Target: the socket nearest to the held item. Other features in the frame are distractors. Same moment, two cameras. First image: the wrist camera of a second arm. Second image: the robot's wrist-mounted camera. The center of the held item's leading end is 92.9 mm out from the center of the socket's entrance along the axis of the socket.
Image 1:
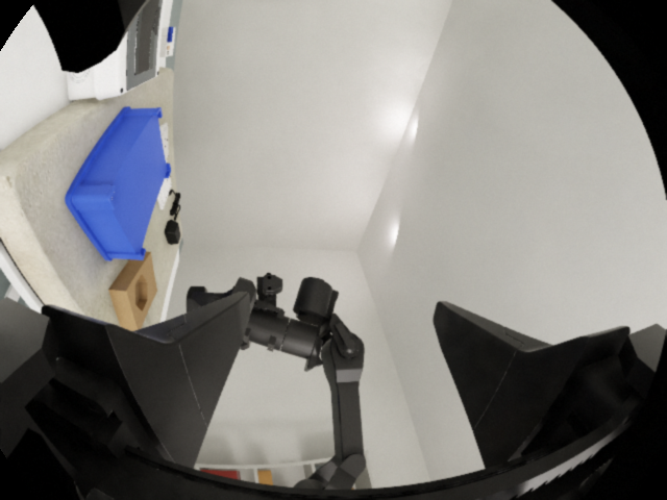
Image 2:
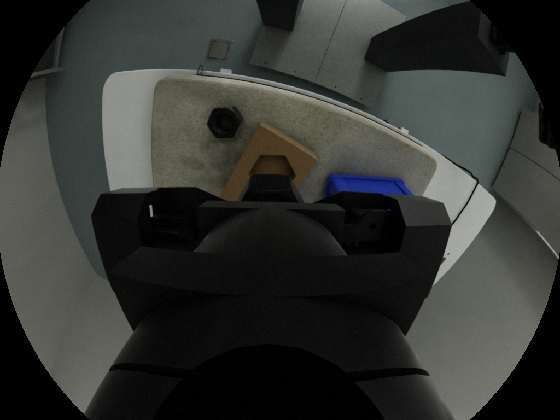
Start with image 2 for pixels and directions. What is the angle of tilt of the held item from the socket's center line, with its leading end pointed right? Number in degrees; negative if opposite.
-1.4
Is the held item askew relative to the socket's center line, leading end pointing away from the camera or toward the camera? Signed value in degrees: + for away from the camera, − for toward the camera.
-1.1
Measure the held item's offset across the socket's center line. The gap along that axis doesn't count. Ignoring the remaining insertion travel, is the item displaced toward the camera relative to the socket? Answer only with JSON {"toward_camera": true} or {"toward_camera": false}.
{"toward_camera": true}
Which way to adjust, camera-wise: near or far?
Far.
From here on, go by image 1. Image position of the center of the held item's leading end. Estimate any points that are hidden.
(189, 304)
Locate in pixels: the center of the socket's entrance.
(141, 292)
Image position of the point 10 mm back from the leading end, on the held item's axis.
(195, 304)
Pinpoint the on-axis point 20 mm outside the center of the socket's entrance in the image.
(151, 293)
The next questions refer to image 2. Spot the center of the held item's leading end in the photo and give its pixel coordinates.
(270, 200)
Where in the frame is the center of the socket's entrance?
(272, 174)
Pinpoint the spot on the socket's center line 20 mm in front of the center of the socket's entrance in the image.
(271, 181)
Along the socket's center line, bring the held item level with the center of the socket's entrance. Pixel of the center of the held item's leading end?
(273, 164)
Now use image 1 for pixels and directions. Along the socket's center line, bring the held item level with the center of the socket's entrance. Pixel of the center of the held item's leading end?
(139, 300)
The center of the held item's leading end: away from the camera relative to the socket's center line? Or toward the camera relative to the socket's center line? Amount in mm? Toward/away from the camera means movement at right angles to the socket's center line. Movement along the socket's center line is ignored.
Toward, 7.4 mm
